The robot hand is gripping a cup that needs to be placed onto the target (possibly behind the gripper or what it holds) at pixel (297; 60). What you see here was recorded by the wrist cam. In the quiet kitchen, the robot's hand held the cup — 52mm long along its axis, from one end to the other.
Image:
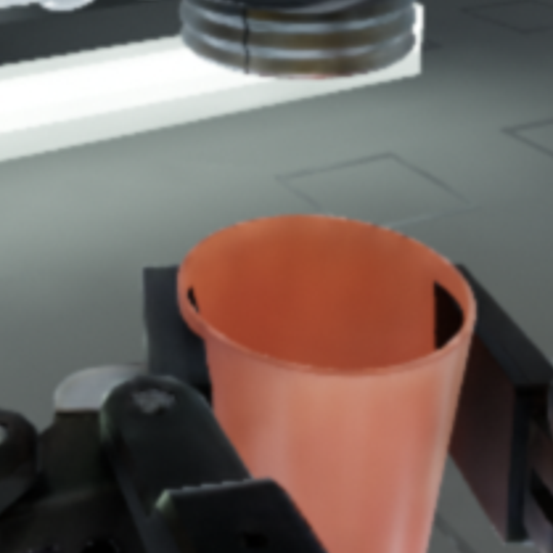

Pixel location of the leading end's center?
(323, 280)

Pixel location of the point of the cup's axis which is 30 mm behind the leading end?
(315, 464)

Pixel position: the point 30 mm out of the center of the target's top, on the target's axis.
(294, 263)

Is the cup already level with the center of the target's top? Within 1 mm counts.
no

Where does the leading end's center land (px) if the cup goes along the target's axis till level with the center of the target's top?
(328, 66)

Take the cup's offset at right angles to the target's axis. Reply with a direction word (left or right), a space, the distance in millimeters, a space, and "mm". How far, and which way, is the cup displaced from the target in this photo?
right 4.0 mm

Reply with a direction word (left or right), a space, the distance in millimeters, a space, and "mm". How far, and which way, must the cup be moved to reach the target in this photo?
left 4.0 mm

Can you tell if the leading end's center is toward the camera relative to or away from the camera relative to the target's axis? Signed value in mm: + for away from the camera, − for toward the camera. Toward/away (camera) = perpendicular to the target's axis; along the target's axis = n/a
-2.0

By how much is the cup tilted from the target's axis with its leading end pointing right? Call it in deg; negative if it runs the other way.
1

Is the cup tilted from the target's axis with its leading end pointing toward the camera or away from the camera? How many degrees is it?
0 deg
